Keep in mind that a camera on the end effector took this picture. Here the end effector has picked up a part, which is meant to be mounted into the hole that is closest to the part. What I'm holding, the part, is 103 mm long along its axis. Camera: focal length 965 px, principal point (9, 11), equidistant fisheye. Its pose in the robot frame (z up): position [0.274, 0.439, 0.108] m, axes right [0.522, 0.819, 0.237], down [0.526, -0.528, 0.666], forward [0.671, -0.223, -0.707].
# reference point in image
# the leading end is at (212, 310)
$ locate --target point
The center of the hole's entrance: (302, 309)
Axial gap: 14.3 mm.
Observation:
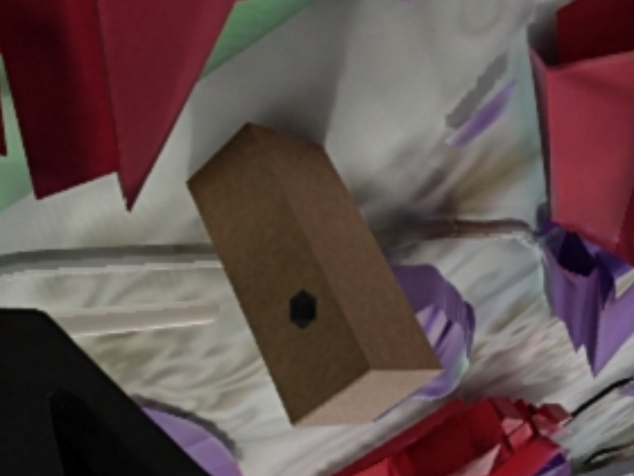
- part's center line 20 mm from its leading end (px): (145, 317)
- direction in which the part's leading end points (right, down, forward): [0.71, 0.19, 0.68]
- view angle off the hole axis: 37 deg
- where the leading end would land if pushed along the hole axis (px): (262, 315)
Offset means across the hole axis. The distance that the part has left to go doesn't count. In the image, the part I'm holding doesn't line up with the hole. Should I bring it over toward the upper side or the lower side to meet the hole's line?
upper
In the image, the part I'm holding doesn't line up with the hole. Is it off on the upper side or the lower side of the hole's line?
lower
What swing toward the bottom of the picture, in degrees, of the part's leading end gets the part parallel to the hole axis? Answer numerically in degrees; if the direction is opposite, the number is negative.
6
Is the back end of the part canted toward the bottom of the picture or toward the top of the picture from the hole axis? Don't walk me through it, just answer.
down
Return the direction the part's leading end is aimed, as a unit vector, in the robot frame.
[0.92, 0.33, -0.19]
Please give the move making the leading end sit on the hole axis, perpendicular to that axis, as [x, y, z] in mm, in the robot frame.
[-3.4, 7.9, 4.4]
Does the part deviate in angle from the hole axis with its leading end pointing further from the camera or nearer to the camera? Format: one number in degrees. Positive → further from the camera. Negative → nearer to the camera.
10
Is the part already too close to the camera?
No
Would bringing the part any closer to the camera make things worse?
No
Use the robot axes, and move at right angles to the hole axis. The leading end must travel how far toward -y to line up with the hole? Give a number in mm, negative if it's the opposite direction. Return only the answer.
-8
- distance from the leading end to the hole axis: 10 mm
